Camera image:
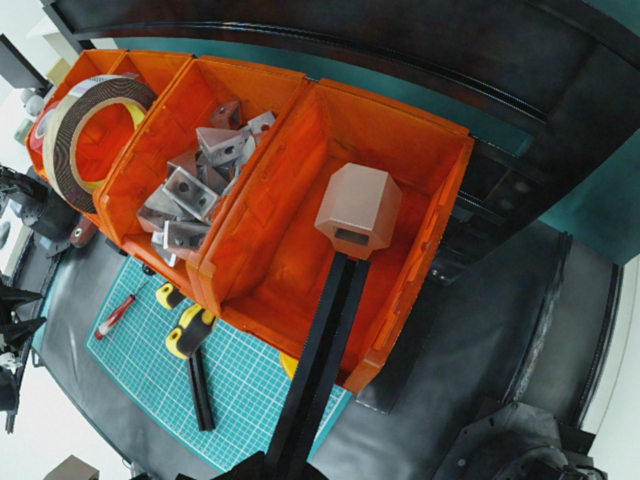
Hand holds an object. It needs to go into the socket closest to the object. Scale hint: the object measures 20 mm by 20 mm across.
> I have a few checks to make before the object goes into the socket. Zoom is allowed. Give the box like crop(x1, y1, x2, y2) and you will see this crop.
crop(250, 210, 490, 450)
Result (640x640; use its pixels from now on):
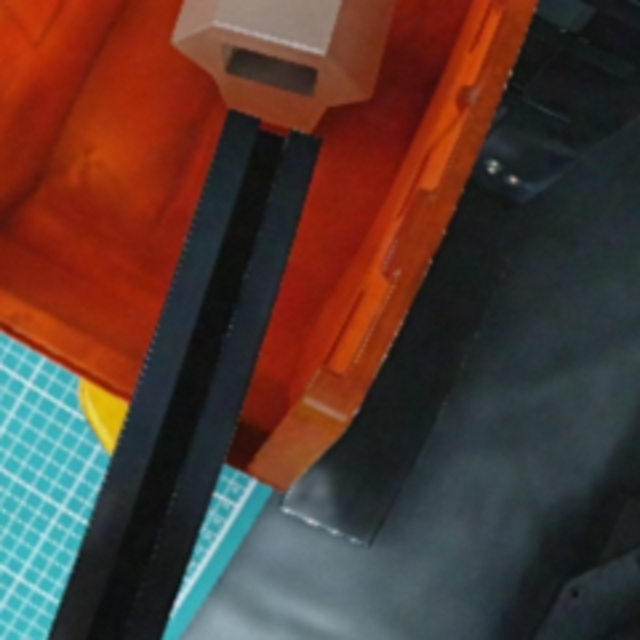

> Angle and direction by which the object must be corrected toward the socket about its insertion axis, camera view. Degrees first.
7° counterclockwise

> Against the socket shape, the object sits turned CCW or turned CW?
CW

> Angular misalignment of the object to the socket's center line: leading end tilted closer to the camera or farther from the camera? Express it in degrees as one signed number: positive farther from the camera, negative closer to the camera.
6

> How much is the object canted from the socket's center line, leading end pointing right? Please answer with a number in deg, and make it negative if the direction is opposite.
0

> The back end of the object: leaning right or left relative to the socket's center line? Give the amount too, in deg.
0°

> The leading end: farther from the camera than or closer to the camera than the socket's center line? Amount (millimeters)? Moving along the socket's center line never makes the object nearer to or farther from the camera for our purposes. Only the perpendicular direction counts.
closer, 2.6 mm

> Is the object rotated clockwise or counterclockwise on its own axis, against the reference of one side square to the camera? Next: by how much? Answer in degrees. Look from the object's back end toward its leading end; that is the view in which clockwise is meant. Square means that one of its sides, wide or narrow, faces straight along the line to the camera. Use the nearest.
clockwise, 3°

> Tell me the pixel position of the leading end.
(268, 138)

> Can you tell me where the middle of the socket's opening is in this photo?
(269, 71)

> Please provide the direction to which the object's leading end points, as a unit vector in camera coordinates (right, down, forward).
[0.31, -0.88, 0.36]

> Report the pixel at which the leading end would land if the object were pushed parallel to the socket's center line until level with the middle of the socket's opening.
(288, 73)

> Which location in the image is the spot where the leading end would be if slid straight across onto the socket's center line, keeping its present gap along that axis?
(249, 135)

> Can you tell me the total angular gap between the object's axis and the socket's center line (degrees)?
6°
